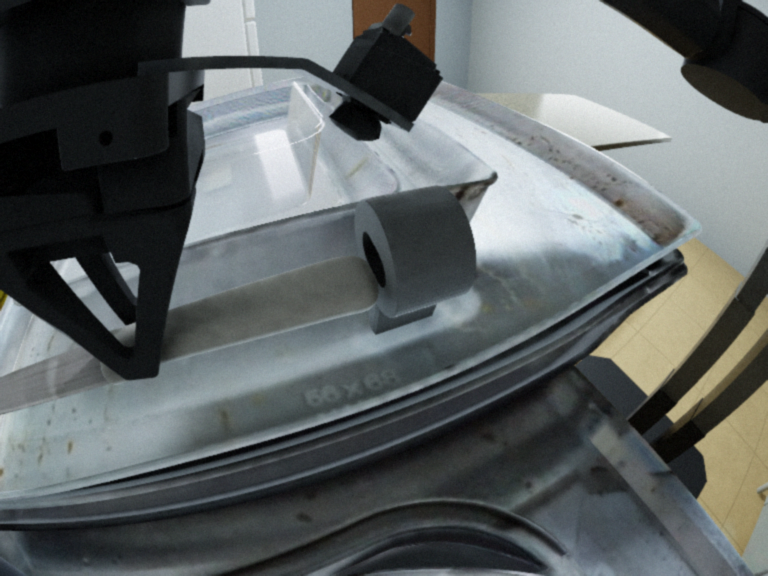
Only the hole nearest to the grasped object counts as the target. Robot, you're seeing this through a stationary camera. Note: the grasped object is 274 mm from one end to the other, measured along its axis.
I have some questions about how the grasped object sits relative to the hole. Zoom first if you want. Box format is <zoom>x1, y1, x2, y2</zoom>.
<zoom>110, 120, 420, 430</zoom>
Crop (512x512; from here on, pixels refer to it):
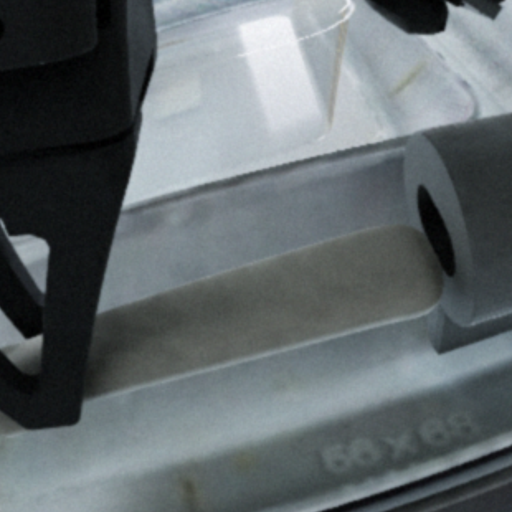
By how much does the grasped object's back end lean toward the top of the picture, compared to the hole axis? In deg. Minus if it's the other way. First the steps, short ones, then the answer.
Leading end at (434, 260)
50 mm back along its center line: (237, 318)
If it were straight, that would be at (236, 315)
The difference has a component of 3.2 px toward the bottom of the picture
At about 4.25 px/mm, that's 3.2 / 4.25 = 0.8 mm
Its back end leans asin(0.8 / 50) = 1° that way, so its leading end points toward the top of the picture
=> -1
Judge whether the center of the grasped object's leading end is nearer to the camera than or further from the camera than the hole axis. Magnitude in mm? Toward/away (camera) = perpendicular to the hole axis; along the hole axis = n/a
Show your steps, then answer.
Leading end at (434, 260), hole at (435, 230)
Gap along the axis ≈ 2.0 mm
Pushed straight in, it lands at (442, 258)
Its miss has a component of 0.2 px further from the camera
Scale that way ≈ 1.04 px/mm
Offset = 0.2 / 1.04 = 0.2 mm
=> 0.2 mm further
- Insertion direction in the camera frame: [0.93, -0.26, 0.27]
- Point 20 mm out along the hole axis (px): (357, 250)
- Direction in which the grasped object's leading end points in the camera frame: [0.92, -0.28, 0.26]
